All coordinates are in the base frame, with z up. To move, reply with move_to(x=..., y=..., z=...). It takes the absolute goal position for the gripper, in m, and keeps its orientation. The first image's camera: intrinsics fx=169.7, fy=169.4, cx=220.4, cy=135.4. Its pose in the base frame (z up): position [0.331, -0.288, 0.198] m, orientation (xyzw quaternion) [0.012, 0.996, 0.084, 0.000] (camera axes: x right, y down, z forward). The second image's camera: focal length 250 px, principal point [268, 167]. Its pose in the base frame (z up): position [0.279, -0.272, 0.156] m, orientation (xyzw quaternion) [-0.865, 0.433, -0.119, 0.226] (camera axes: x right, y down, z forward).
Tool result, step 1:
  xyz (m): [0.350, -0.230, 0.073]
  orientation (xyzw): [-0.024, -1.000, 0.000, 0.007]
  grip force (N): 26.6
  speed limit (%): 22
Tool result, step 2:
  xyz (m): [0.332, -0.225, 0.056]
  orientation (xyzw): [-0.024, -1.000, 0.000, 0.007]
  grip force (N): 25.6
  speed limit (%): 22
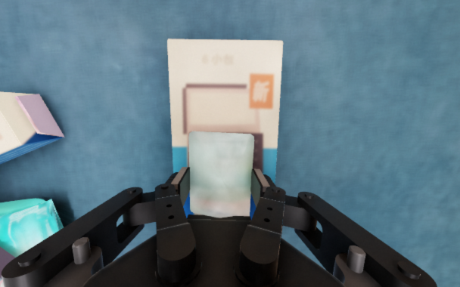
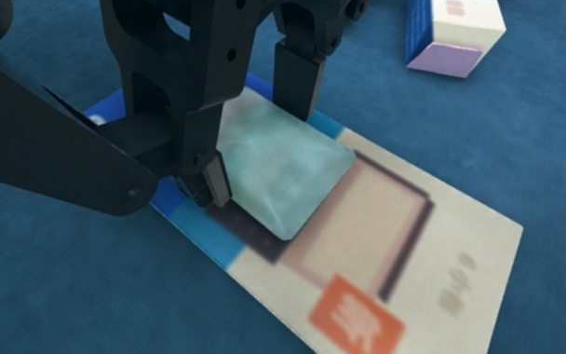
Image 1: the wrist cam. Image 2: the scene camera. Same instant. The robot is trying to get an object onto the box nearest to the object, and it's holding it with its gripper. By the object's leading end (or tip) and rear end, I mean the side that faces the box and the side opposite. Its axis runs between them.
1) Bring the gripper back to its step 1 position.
move_to(x=0.350, y=-0.230, z=0.073)
